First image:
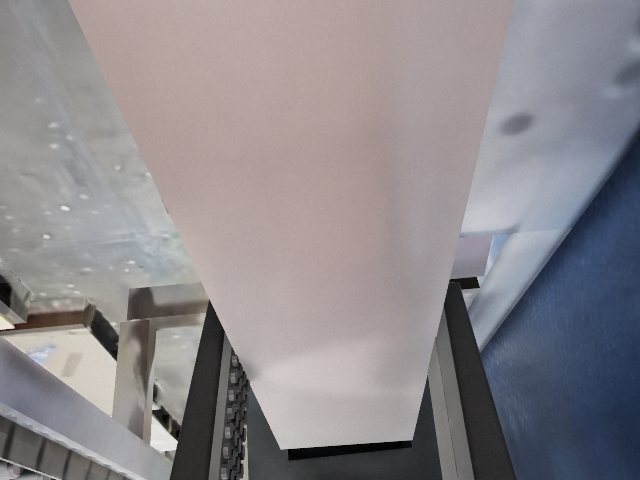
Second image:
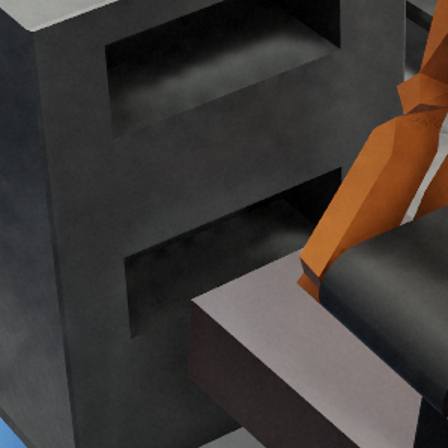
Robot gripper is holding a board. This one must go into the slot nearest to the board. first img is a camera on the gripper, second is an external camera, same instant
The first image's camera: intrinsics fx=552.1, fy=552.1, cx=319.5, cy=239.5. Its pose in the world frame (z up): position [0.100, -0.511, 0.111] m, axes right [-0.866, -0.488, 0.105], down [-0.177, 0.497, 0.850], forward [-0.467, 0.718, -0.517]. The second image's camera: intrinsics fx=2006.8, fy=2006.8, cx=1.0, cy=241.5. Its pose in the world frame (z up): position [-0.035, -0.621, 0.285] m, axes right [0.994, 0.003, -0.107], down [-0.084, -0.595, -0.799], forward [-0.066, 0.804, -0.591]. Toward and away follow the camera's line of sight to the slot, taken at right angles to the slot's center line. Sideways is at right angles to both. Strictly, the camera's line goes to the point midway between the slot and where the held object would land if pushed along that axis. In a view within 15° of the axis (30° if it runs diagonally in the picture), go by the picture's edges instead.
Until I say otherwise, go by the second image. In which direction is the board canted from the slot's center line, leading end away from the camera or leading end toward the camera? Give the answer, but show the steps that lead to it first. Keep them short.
Leading end at x=292, y=289
20 mm back along its center line: x=369, y=353
If it were straight, that would be at x=362, y=349
The difference has a component of 8.3 px away from the camera
At about 3.74 px/mm, that's 8.3 / 3.74 = 2.2 mm
Its tail end leans asin(2.2 / 20) = 6° that way, so its leading end points toward the camera
Answer: toward
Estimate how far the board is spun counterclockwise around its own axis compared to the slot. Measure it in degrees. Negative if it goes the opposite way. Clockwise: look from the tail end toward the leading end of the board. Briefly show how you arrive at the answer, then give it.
Across its leading end, its midline runs from x=189, y=338 to x=390, y=243
Matched to the slot, that would run from x=189, y=343 to x=391, y=238
So it's rolled about 3° clockwise
Answer: -3
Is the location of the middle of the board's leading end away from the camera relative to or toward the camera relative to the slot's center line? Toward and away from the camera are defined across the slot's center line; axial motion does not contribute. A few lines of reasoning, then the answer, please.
The second image: leading end at x=292, y=289, slot at x=236, y=252
The first image: leading end at x=344, y=419, slot at x=347, y=428
Let g be the gap along the axis, d the offset away from the second image's camera, and s the offset downward in the second image
s ≈ -1.5 mm
In the second image it looks 11.6 mm out along the axis: 0.74 g + 0.68 d = 11.6
In the first image it looks -1.7 mm across the axis (right is positive): -0.84 d + 0.54 s = -1.7
Solving: g = 14.7 mm, d = 1.1 mm
Answer: away
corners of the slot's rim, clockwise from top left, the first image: x=283, y=410, x=403, y=397, x=412, y=447, x=287, y=460
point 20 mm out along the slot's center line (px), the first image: x=350, y=415
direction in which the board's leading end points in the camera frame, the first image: [0.07, 0.58, 0.81]
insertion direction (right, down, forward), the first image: [-0.02, 0.52, 0.85]
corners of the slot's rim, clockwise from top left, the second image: x=123, y=258, x=341, y=166, x=342, y=247, x=130, y=339
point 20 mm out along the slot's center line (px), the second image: x=301, y=309
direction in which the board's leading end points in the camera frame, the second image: [-0.55, -0.52, 0.66]
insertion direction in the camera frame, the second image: [-0.47, -0.48, 0.74]
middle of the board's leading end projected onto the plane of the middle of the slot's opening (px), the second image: x=245, y=248
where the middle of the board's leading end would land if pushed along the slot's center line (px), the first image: x=342, y=429
